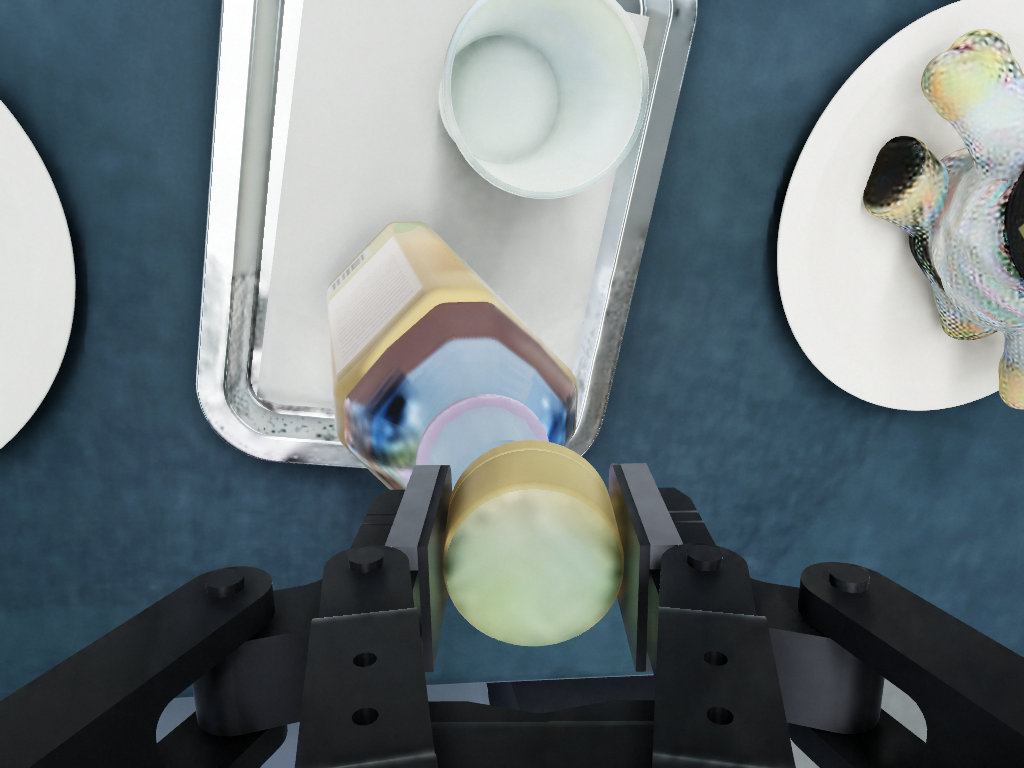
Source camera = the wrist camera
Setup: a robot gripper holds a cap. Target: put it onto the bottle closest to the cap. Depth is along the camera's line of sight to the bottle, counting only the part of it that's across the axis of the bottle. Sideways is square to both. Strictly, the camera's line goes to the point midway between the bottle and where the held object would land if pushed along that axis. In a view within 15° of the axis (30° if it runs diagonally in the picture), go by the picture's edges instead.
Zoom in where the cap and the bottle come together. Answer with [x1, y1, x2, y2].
[340, 240, 720, 620]
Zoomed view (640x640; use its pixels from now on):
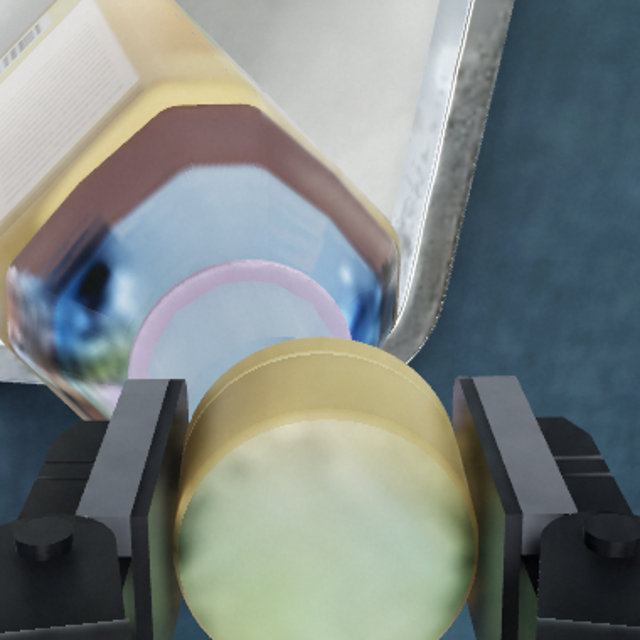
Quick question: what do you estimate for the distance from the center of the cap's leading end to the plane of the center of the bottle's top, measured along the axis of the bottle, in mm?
25
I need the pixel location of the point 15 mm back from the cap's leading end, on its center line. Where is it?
[322, 527]
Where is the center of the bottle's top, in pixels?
[271, 429]
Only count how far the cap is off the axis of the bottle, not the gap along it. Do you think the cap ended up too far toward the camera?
Yes
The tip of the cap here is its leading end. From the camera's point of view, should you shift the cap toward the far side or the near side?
The far side
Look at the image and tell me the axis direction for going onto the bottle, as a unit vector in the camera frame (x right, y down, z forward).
[-0.22, -0.31, 0.93]
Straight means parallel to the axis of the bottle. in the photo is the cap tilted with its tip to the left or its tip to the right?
right
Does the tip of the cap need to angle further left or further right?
Further left
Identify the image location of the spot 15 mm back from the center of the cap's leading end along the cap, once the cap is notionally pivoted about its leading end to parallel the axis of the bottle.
[353, 529]
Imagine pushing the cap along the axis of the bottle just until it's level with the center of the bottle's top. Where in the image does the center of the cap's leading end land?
[275, 377]
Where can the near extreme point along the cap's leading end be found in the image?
[265, 345]
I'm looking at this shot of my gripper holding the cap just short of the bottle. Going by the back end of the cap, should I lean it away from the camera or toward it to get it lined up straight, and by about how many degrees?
Away from the camera, 6.6°
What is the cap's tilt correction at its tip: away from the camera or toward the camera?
The tip needs 6.6° toward the camera.
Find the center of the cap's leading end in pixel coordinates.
[319, 464]
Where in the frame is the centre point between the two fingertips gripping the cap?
[322, 477]
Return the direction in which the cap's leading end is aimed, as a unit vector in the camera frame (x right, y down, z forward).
[0.00, -0.29, 0.96]
